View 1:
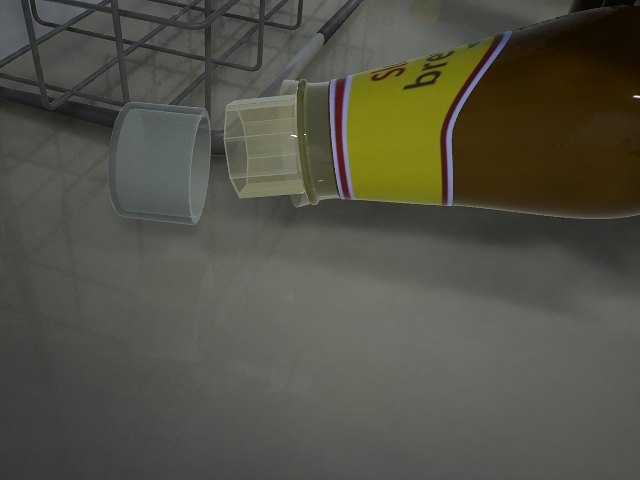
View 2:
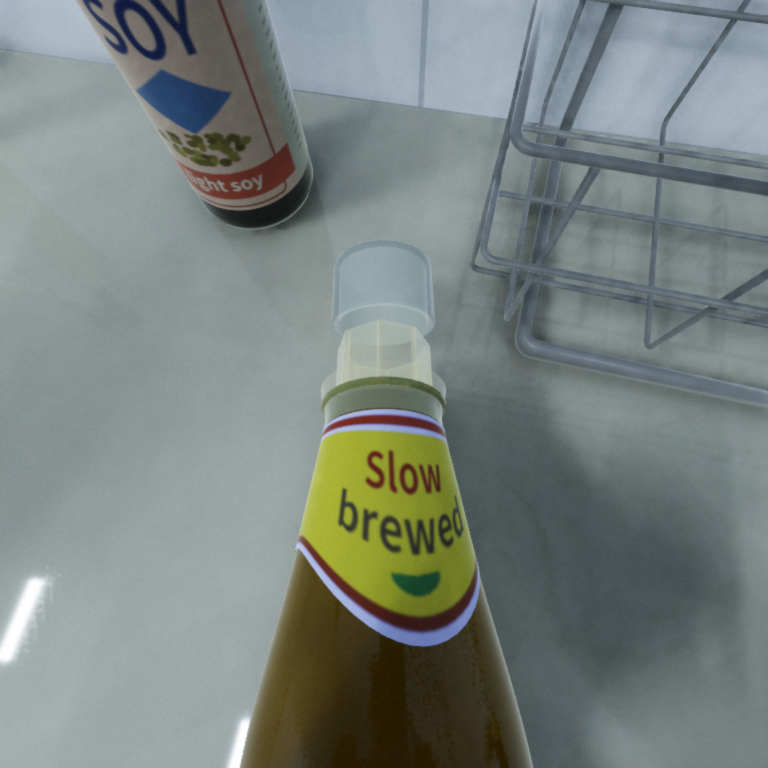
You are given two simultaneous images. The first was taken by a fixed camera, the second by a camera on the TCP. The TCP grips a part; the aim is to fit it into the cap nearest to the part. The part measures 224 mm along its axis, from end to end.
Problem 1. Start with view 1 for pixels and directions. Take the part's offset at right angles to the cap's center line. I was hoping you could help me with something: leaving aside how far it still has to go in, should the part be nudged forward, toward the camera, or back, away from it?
back
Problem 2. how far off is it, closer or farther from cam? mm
closer, 3.5 mm
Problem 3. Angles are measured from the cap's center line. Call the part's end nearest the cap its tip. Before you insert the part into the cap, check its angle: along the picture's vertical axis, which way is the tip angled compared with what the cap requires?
Down
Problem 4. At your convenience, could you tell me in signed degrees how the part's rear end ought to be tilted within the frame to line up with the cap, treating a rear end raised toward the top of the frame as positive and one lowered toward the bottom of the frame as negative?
-11°
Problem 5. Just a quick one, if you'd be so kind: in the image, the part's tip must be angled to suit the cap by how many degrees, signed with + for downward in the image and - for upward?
-11°
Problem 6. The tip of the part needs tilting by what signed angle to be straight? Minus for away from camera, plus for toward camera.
+7°
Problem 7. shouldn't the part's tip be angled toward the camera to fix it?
yes
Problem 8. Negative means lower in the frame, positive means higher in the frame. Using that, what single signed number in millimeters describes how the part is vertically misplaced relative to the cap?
+5.9 mm
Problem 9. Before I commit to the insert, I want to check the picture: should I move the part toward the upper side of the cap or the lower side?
Move it toward the lower side in the picture.
